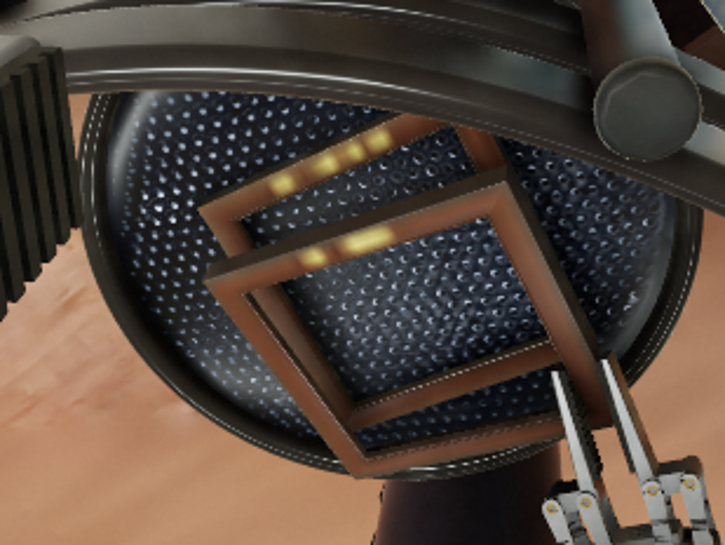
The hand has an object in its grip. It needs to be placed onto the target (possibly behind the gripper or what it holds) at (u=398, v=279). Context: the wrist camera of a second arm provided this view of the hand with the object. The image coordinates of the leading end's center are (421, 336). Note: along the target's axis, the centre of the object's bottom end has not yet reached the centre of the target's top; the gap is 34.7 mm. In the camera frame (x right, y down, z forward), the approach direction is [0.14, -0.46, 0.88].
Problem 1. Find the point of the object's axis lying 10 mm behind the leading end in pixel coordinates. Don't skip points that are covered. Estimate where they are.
(419, 348)

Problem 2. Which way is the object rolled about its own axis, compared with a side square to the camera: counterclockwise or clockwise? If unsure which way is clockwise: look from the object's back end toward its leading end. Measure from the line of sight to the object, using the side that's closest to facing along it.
Counterclockwise

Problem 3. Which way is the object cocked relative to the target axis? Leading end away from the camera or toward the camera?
Toward

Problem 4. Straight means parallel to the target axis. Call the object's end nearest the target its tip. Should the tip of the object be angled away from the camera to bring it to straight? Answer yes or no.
yes

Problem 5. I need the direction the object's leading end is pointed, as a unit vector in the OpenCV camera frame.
[0.14, -0.62, 0.77]

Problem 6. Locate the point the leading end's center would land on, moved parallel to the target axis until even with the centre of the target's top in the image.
(426, 304)

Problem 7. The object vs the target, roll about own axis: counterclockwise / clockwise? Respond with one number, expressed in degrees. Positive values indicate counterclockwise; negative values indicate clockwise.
-2

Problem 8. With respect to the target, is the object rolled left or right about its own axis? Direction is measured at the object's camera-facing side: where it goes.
Right

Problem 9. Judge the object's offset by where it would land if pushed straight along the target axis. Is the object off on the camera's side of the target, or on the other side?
the other side

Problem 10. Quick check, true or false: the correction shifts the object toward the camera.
True

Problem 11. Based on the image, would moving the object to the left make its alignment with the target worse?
No
